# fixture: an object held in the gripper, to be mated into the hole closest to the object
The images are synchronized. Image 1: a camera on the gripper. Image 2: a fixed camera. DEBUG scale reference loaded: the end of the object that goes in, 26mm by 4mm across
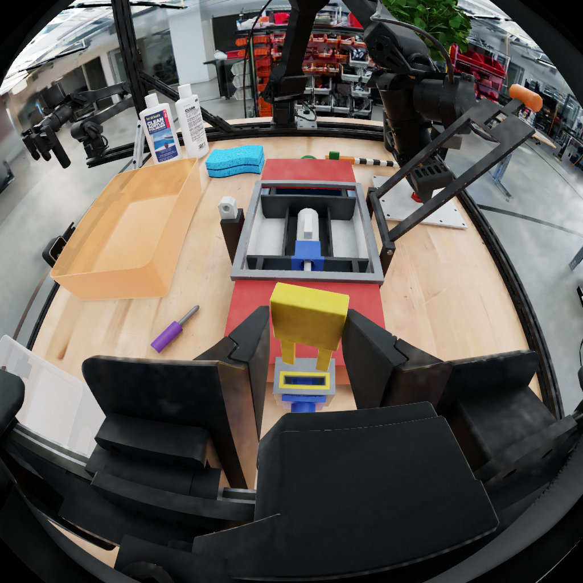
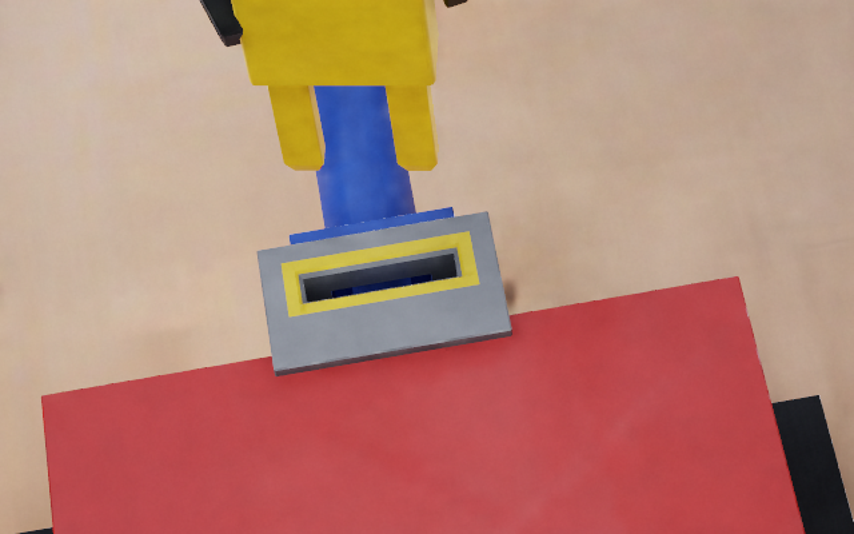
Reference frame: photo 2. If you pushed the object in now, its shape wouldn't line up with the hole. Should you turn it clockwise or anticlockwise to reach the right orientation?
Turn it anticlockwise.
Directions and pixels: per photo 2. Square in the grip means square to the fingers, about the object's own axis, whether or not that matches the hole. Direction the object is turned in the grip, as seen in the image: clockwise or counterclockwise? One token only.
clockwise
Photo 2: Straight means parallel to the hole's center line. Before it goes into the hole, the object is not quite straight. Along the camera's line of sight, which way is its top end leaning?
Toward the camera
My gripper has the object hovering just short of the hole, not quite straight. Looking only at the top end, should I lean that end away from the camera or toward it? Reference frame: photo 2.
Away from the camera.
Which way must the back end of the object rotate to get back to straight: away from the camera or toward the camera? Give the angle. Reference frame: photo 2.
Away from the camera, 7°
